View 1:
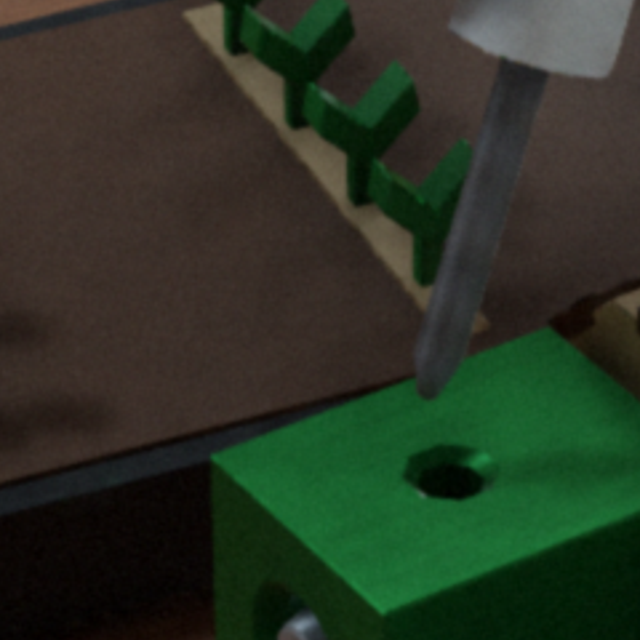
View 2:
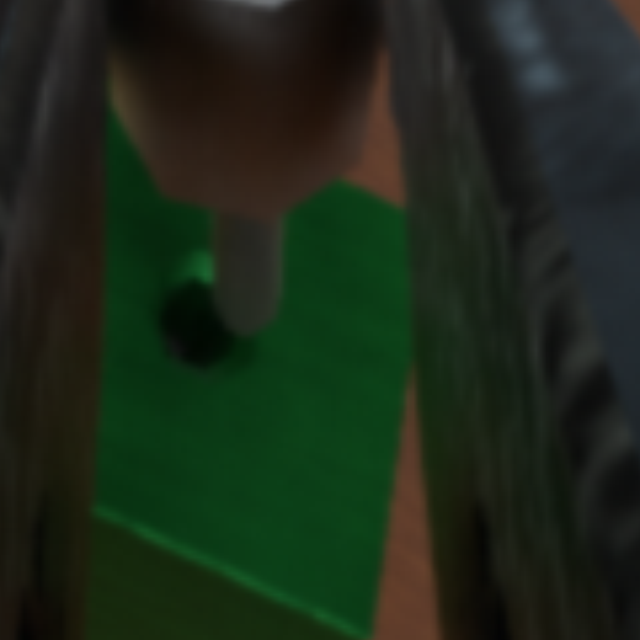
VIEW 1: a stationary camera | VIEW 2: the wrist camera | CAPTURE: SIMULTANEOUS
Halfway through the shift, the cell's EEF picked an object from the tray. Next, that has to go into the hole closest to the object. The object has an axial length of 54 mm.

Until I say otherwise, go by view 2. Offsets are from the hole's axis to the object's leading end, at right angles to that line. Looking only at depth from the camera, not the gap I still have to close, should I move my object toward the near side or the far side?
Toward the far side.

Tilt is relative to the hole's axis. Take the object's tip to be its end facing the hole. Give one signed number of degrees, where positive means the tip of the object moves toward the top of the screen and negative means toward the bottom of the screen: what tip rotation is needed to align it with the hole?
16

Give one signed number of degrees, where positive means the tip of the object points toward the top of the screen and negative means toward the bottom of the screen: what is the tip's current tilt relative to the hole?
-16

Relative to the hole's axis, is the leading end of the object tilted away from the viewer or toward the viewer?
away

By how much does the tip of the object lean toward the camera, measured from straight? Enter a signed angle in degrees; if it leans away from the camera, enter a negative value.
-19°

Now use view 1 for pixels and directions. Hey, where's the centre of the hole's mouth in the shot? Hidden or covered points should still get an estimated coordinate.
(450, 472)

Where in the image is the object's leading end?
(425, 398)

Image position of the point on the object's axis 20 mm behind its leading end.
(490, 181)

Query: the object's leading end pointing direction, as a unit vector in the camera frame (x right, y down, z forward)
[-0.26, 0.93, 0.28]

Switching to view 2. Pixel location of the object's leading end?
(247, 322)

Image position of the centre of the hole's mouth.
(205, 315)

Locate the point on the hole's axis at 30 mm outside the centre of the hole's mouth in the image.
(409, 121)

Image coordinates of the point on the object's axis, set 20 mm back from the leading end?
(247, 184)

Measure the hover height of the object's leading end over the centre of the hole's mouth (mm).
7 mm

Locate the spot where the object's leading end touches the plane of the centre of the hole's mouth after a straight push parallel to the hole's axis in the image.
(206, 360)

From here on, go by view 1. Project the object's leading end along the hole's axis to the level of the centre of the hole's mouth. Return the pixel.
(425, 460)

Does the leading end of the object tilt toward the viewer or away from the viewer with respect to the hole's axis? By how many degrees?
toward, 20°

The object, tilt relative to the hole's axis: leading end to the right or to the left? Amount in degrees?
left, 16°
